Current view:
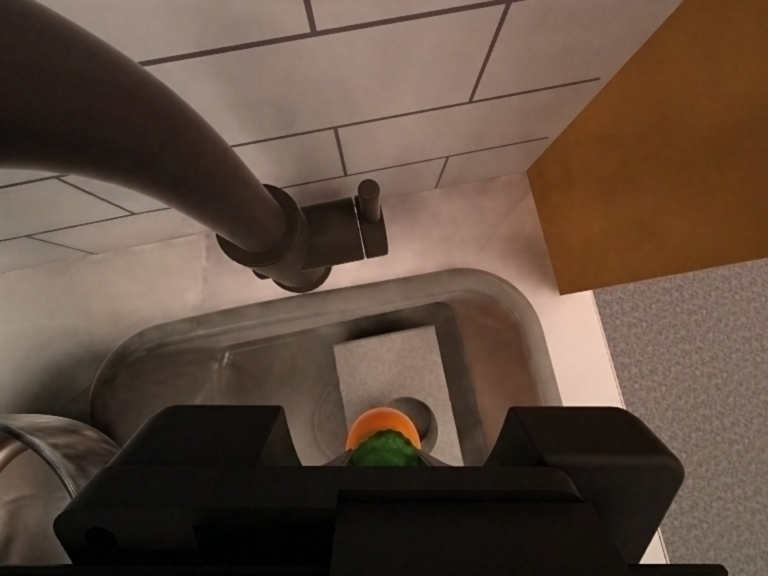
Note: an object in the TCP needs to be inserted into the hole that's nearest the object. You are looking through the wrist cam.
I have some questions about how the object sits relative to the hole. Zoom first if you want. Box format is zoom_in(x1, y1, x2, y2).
zoom_in(320, 320, 520, 520)
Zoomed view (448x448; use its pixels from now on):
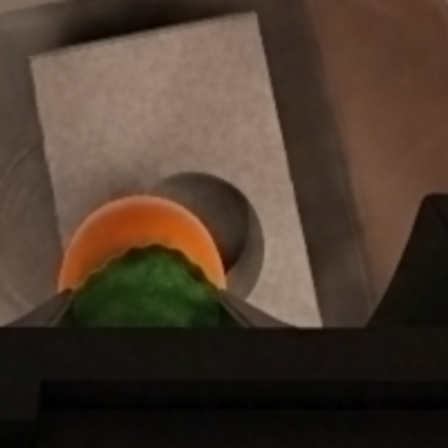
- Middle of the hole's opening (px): [192, 247]
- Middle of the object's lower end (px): [142, 275]
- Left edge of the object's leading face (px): [64, 287]
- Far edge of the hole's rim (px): [203, 323]
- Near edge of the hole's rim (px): [181, 172]
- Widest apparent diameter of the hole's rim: 152 px
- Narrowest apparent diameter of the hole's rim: 144 px
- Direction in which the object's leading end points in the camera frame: [0.00, 0.18, 0.98]
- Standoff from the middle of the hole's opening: 20 mm
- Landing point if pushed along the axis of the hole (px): [141, 249]

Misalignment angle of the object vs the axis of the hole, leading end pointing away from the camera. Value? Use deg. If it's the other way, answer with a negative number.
+3

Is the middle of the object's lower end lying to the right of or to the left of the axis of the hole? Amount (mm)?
13 mm left

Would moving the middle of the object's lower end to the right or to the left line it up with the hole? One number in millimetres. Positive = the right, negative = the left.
+13
